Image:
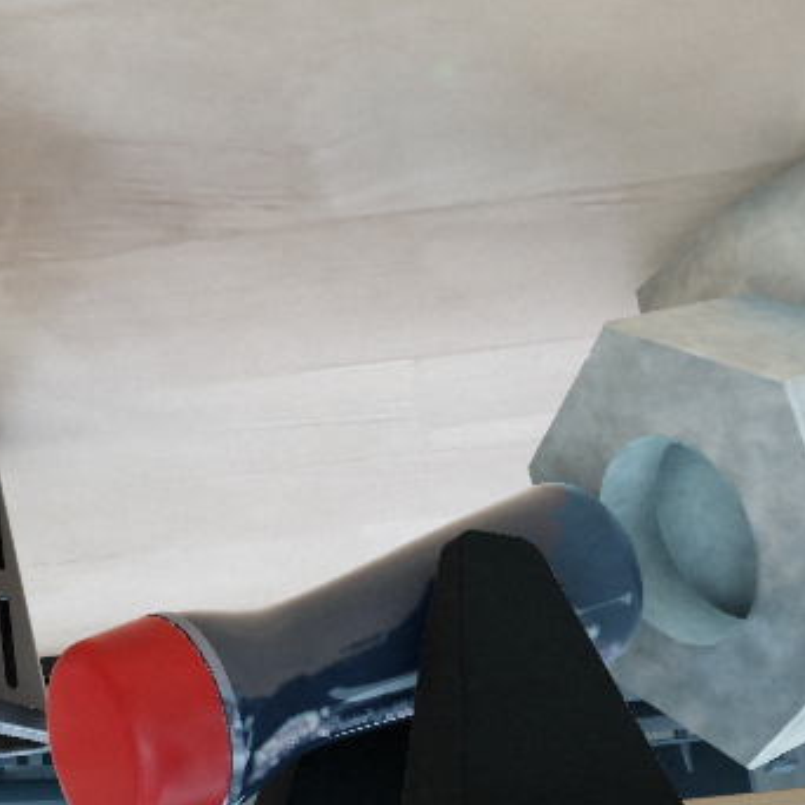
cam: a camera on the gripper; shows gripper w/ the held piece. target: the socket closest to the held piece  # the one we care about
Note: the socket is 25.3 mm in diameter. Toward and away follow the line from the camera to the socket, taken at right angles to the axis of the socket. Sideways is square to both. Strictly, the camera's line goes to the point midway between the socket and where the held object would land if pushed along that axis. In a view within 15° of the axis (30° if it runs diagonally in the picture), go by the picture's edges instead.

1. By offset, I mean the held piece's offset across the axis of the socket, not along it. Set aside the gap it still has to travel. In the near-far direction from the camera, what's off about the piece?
It's too far from the camera.

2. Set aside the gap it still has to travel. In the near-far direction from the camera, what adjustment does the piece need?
Move it nearer the camera.

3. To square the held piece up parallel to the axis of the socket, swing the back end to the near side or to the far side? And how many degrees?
10.1° to the far side

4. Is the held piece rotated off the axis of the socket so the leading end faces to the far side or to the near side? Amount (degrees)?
10.1° to the far side

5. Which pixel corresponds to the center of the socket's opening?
[672, 539]

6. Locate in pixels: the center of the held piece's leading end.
[569, 573]

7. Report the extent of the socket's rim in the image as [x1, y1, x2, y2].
[599, 435, 758, 644]

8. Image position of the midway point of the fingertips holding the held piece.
[413, 565]

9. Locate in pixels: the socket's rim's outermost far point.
[609, 562]

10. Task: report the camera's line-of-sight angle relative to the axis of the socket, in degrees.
47.5

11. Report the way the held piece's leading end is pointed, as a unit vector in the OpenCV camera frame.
[0.73, -0.10, 0.68]

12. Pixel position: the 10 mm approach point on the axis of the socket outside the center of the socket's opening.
[611, 561]

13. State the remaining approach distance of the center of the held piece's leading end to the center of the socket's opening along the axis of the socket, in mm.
9.9 mm

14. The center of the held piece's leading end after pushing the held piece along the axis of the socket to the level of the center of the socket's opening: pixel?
[629, 552]

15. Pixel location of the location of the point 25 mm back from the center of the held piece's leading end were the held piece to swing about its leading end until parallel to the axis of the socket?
[396, 634]

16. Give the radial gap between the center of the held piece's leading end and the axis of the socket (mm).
8.2

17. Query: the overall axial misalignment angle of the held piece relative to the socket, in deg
10.1
